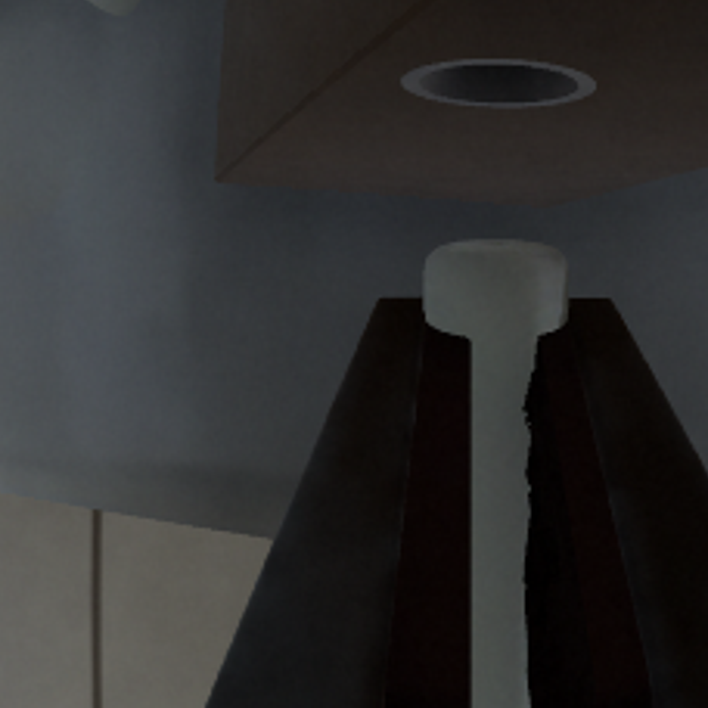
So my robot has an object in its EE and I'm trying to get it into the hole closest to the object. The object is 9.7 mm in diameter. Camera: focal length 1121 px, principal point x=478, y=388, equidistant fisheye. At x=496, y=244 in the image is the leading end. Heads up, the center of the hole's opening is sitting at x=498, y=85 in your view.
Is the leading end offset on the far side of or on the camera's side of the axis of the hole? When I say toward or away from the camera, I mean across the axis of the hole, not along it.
Camera's side

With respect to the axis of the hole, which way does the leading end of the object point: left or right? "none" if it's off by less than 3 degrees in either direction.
none

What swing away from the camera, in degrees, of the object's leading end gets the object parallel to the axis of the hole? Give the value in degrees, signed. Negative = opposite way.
12

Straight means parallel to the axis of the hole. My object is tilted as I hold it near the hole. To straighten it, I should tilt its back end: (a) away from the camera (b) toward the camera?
b
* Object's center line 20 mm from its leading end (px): x=494, y=527
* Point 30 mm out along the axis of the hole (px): x=488, y=516
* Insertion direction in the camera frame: [0.02, -1.00, -0.02]
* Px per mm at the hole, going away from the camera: 3.5
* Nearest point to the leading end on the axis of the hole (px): x=495, y=247
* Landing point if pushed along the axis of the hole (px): x=500, y=77
